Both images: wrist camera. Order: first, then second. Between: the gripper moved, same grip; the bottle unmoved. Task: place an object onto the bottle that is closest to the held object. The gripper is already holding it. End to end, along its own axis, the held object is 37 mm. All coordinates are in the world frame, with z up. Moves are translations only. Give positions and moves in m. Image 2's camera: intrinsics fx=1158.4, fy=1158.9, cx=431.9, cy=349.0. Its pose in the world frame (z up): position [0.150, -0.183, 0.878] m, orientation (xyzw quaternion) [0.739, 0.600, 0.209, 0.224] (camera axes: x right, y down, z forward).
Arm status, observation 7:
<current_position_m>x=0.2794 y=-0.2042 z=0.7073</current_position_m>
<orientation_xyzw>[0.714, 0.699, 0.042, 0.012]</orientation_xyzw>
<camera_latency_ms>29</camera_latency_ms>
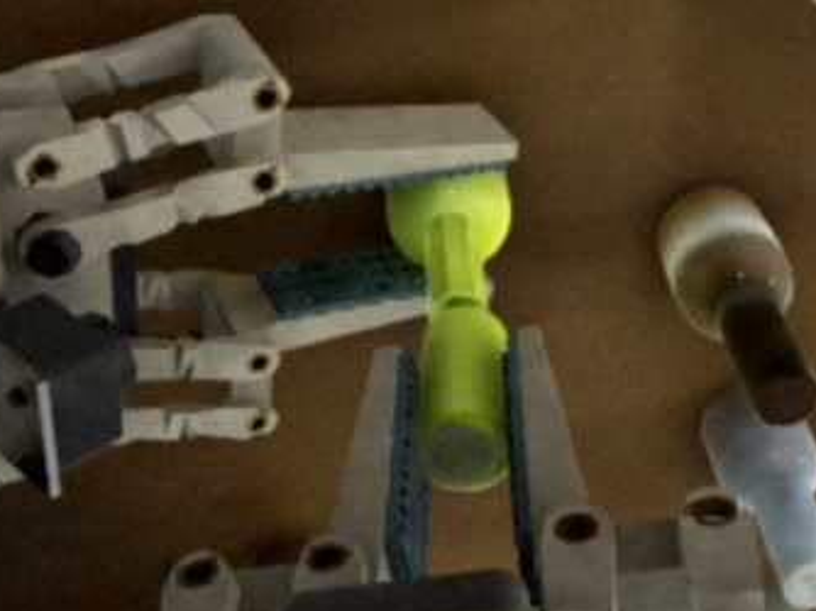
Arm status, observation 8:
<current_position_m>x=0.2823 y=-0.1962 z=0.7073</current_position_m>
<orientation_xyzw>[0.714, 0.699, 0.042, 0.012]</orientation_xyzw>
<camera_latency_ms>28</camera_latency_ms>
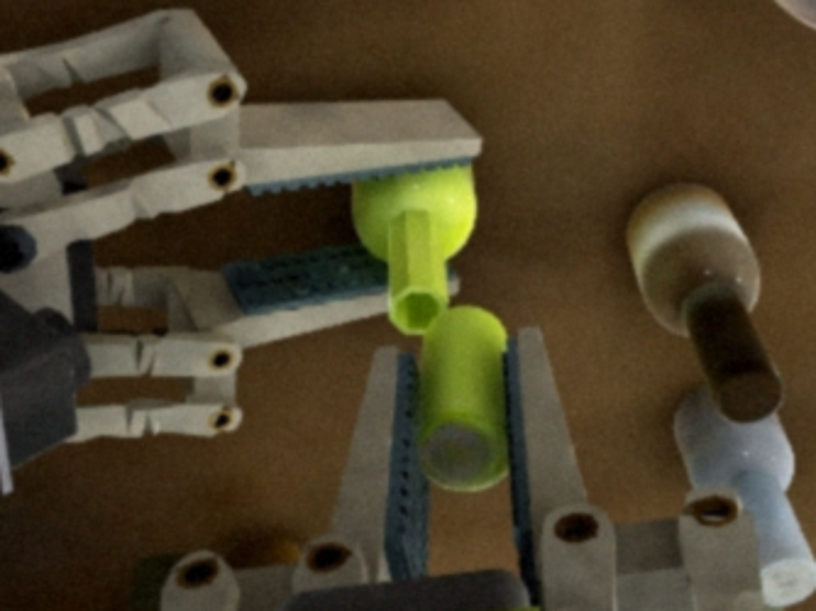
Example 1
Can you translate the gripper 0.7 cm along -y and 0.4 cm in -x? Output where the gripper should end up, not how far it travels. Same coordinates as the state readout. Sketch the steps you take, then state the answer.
Now at x=0.2823 y=-0.1962 z=0.7073
Move by x=-0.0040 y=-0.0070 z=0.0000
x: 0.2823 - 0.0040 = 0.2783
y: -0.1962 - 0.0070 = -0.2032
z: 0.7073 + 0.0000 = 0.7073
So: x=0.2783 y=-0.2032 z=0.7073
